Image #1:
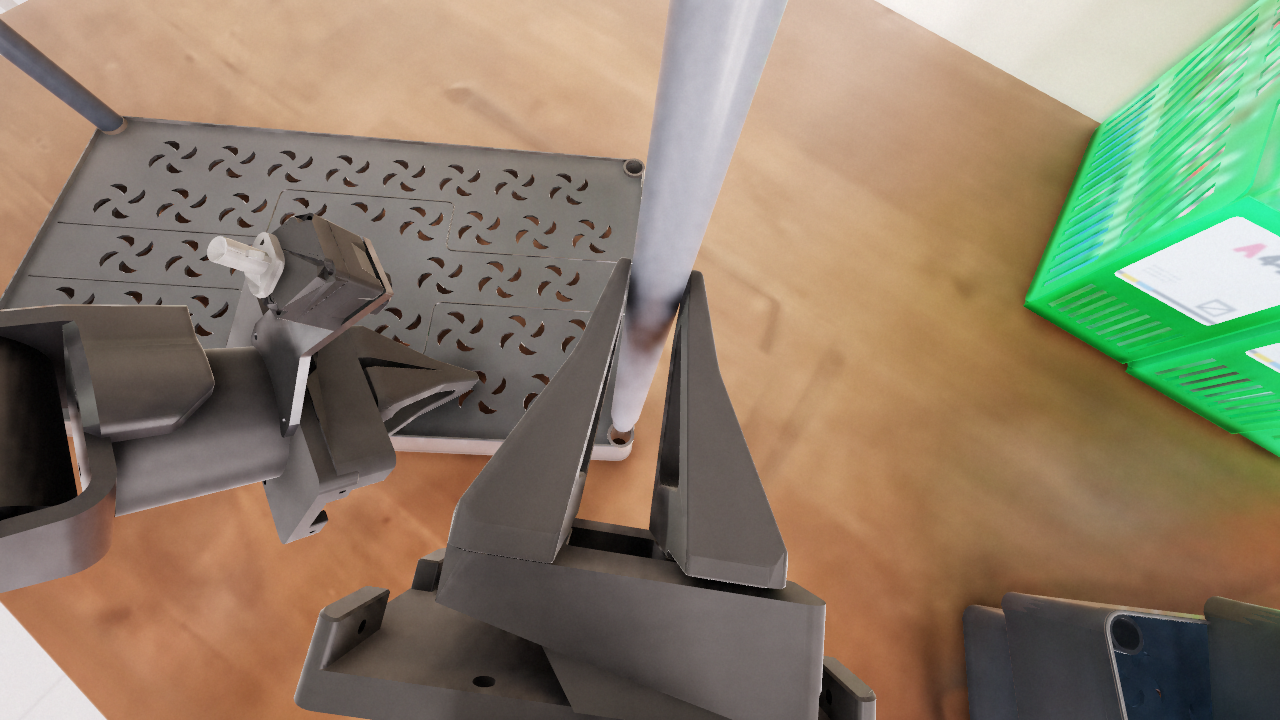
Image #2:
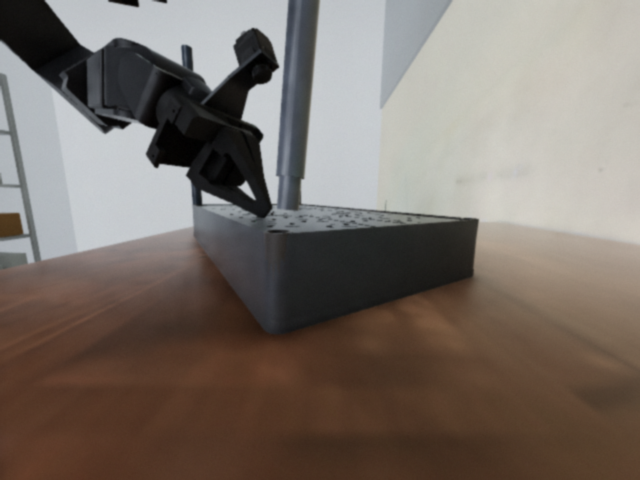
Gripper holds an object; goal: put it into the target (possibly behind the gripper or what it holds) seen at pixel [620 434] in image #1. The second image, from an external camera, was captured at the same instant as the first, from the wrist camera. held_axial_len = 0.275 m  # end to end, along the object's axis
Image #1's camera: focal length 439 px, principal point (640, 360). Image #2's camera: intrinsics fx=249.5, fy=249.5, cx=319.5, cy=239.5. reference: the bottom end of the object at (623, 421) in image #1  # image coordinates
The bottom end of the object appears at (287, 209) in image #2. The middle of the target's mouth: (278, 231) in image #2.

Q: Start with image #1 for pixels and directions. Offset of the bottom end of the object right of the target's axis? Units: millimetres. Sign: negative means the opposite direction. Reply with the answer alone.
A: 1
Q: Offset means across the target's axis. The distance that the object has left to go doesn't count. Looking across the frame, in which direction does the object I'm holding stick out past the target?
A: To the right.
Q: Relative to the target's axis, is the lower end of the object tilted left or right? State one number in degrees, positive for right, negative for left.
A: -1
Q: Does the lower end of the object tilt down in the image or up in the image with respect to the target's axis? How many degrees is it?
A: Down, 5 degrees
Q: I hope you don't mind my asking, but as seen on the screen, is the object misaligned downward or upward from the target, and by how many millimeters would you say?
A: Upward, 5 mm
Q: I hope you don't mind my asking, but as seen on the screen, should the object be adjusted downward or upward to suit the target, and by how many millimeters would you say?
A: Downward, 5 mm
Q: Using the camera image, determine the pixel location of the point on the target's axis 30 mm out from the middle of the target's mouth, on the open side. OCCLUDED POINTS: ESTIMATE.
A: (622, 425)
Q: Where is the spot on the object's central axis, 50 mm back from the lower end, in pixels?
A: (630, 394)
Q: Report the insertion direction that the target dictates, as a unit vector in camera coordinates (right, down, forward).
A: [-0.08, 0.32, 0.94]
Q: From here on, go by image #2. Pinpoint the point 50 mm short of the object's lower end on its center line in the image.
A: (295, 116)
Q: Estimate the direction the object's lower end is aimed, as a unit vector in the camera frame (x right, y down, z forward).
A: [-0.10, 0.98, 0.15]
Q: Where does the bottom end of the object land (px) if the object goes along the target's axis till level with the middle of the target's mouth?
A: (287, 231)
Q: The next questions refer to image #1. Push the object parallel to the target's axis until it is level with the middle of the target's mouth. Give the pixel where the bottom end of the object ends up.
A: (622, 425)
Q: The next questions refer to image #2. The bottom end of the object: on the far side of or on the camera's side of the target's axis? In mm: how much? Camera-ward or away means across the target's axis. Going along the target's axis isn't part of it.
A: Far side, 2 mm
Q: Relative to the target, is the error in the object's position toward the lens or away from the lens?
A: Away from the lens
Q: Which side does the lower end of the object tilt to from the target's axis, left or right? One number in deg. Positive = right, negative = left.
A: -5
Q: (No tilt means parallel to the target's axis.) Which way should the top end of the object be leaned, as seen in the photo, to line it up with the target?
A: Left
